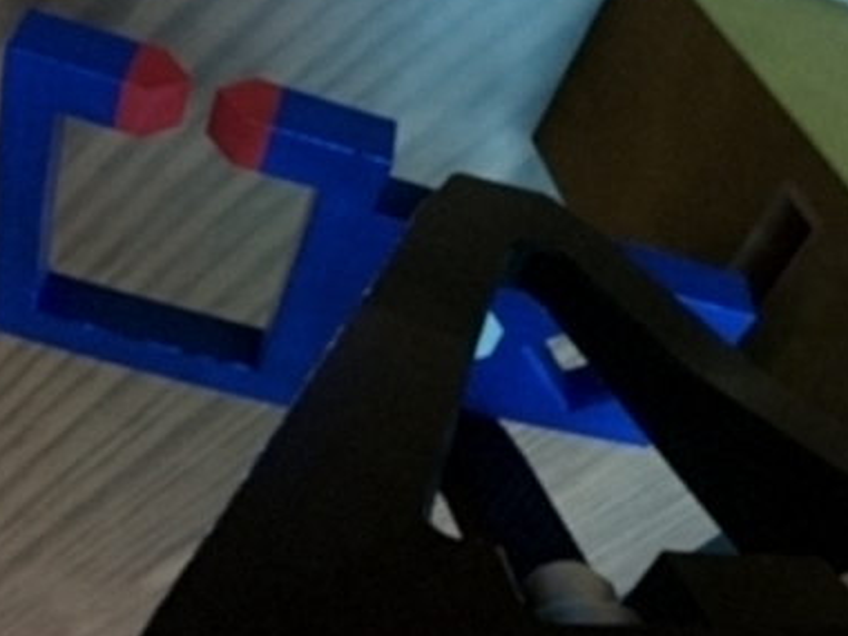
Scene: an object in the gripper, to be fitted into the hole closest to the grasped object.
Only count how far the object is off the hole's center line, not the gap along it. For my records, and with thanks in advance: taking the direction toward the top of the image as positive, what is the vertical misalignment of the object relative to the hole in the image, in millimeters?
-10 mm

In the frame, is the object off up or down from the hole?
down

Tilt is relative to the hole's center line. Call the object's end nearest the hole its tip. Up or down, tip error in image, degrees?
Down 10°

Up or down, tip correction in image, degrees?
Up 10°

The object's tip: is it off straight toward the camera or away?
Toward, by 11°.

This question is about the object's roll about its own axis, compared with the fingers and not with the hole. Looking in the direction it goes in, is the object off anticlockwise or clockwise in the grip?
clockwise

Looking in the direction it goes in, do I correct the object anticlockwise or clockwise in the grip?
anticlockwise

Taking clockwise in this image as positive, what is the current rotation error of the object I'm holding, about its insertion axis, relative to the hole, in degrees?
+6°

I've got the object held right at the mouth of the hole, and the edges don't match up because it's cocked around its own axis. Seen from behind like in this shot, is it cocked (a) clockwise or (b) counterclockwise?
a
